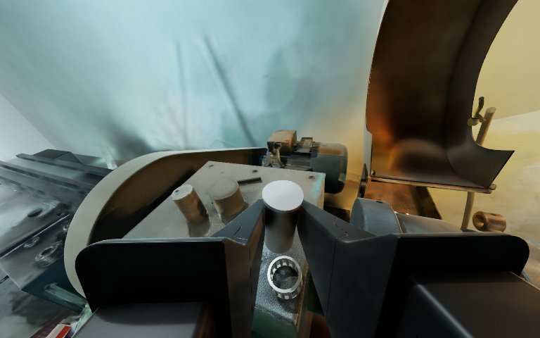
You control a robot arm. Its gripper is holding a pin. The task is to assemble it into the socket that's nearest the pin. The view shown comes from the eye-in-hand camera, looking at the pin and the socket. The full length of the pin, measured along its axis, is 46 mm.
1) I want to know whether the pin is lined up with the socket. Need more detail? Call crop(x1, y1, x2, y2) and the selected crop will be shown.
crop(210, 170, 350, 310)
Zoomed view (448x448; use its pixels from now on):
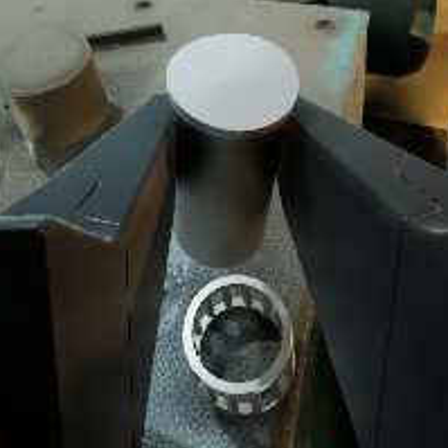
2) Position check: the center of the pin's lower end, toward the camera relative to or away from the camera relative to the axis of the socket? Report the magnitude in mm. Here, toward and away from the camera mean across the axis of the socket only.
away, 12.0 mm
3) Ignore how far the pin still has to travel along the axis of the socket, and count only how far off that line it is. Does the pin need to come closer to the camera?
Yes.
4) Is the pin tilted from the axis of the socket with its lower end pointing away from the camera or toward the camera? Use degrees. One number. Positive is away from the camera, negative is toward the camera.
+4
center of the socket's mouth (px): (236, 329)
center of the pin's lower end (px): (218, 223)
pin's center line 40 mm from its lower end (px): (230, 98)
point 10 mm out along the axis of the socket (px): (231, 308)
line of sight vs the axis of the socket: 22 deg
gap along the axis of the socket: 22.6 mm
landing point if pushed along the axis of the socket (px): (230, 275)
